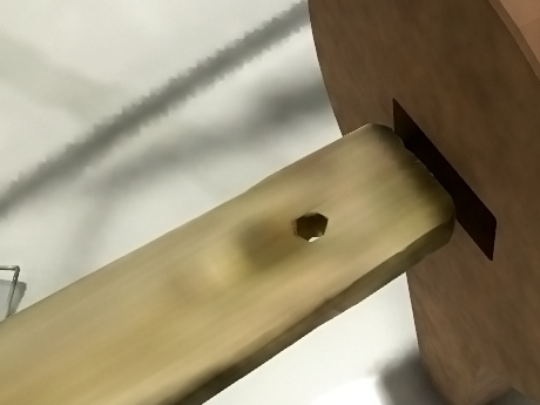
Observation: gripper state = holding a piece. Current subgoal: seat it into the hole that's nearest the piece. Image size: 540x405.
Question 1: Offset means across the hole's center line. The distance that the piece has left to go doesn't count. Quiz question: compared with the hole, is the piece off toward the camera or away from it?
Away from it
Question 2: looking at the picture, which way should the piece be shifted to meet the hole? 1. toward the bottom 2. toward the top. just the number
1
